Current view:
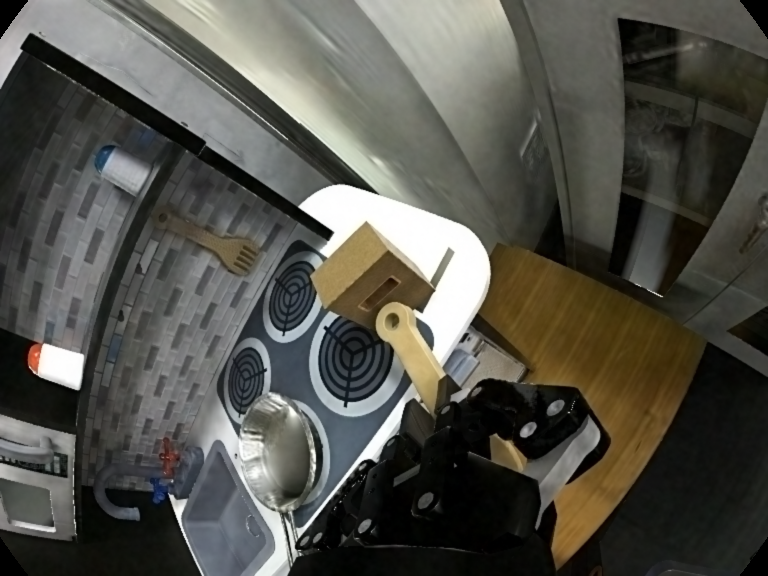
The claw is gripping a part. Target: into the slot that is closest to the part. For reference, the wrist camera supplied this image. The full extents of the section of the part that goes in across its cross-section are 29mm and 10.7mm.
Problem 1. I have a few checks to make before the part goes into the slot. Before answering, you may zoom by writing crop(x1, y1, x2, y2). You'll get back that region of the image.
crop(320, 240, 520, 440)
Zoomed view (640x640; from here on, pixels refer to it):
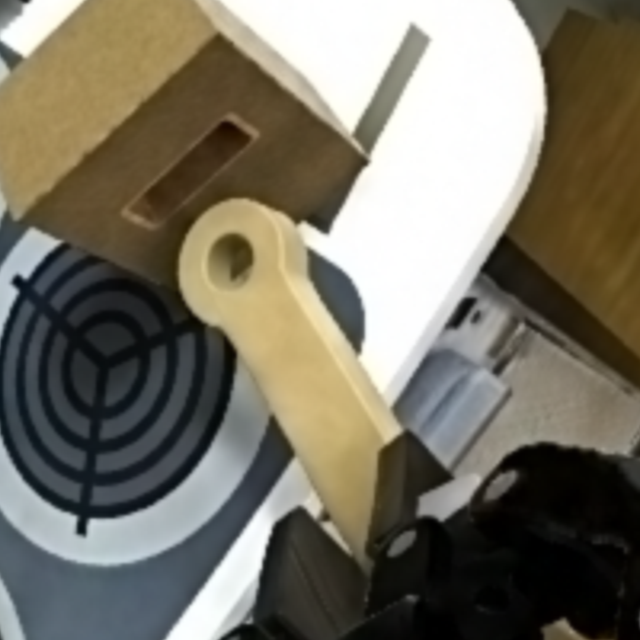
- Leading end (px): (212, 220)
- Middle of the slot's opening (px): (190, 173)
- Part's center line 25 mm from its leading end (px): (261, 301)
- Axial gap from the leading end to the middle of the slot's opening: 9.6 mm
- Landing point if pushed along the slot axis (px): (194, 191)
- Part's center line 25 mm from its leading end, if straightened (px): (263, 301)
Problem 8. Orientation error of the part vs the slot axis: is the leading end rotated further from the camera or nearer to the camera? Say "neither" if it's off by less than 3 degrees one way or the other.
neither
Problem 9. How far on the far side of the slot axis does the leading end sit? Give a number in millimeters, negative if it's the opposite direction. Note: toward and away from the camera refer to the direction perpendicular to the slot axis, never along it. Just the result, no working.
6.8
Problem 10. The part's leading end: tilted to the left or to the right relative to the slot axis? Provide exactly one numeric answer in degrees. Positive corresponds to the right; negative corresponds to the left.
1
